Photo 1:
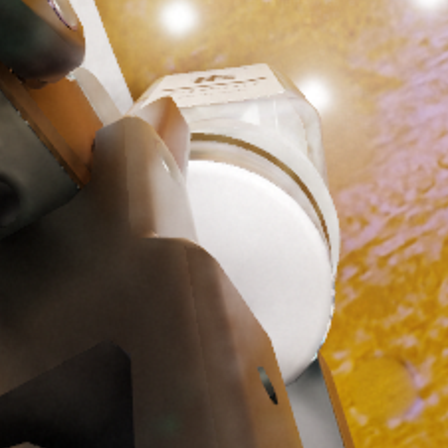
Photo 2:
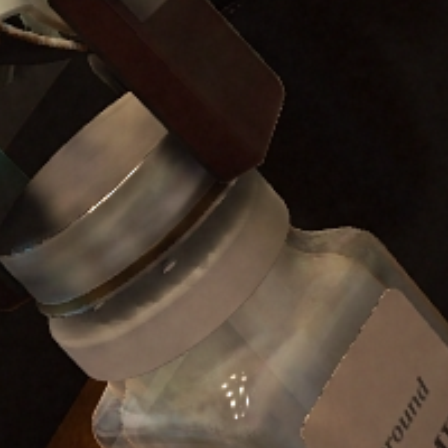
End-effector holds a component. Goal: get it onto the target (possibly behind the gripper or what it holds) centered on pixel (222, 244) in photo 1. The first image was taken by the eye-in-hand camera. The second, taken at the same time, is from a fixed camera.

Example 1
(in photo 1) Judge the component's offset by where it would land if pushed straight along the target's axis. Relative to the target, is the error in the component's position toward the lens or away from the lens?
Away from the lens
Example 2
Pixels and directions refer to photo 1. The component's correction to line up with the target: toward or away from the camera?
Toward
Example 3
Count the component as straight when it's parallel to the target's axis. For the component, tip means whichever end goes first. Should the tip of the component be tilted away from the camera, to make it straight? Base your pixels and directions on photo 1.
Yes
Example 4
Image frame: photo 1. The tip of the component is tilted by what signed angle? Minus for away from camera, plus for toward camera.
+4°
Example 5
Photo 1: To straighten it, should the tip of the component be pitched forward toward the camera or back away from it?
The tip should be pitched back away from the camera.
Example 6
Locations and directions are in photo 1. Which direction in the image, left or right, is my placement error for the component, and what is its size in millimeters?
Left, 4 mm
